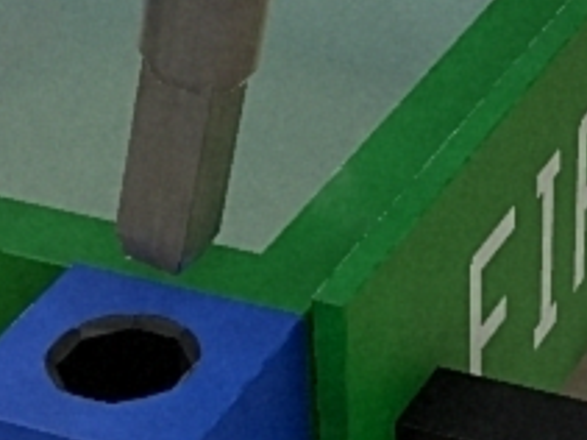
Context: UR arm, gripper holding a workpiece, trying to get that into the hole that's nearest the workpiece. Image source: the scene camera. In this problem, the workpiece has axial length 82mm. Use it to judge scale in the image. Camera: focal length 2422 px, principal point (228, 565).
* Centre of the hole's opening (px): (122, 356)
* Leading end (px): (163, 256)
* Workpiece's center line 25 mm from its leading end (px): (202, 25)
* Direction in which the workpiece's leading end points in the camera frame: [-0.16, 0.80, 0.58]
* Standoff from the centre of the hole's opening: 9.4 mm
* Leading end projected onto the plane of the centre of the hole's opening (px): (170, 334)

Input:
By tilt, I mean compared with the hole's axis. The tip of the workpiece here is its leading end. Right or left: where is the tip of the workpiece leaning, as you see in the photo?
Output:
left

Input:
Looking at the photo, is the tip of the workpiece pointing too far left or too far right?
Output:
It's pointing too far left.

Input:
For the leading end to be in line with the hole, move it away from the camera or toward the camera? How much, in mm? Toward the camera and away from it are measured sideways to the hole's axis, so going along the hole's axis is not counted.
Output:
Toward, 3.1 mm

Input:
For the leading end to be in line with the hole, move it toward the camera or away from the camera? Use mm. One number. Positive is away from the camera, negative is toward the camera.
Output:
-3.1

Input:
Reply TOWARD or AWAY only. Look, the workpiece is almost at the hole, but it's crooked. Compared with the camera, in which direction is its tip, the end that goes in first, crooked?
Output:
TOWARD

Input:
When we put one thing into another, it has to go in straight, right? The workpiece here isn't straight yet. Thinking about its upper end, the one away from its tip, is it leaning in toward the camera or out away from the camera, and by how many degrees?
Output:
Out away from the camera, 2 degrees.
